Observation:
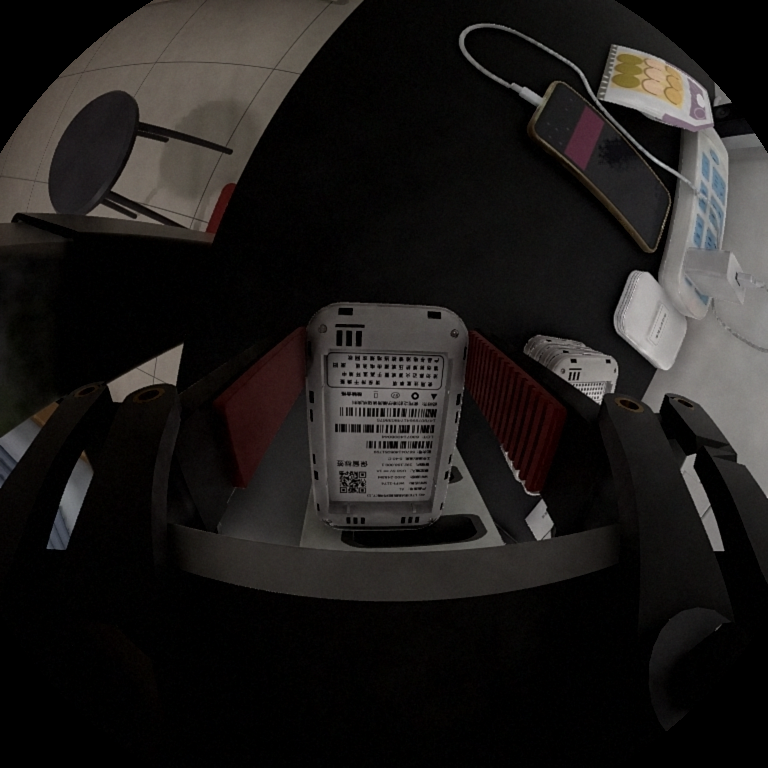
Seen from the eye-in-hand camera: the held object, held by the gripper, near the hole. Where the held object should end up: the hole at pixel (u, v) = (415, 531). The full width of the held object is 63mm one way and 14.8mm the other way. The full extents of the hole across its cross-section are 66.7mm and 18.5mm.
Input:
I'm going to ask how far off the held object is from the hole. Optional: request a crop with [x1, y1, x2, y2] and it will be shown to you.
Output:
[160, 310, 510, 660]
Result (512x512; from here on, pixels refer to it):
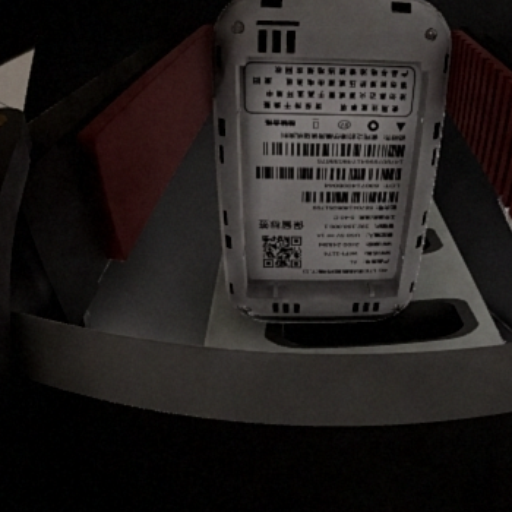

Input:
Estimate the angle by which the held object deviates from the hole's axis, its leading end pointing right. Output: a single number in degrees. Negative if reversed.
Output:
0

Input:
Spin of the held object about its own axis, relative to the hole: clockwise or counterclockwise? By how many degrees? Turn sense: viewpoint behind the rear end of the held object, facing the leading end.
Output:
0°

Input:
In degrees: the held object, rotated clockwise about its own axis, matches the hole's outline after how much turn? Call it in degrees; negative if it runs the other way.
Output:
0

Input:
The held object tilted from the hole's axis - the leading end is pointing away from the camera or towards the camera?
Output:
Towards

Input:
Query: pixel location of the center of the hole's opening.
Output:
(374, 323)

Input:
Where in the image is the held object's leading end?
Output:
(319, 314)

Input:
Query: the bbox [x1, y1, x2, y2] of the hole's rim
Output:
[281, 302, 463, 344]

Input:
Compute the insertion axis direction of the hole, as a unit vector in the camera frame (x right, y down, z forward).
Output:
[-0.04, 0.94, 0.35]

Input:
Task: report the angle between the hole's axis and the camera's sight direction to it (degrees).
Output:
43

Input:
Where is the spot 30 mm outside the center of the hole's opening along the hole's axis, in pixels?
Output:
(382, 262)

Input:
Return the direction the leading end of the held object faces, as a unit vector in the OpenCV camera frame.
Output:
[-0.04, 0.95, 0.32]

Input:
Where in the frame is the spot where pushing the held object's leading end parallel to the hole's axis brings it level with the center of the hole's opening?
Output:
(319, 322)

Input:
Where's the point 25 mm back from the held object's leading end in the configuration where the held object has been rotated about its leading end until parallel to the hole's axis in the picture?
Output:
(321, 262)

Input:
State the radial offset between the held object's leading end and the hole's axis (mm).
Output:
19.8
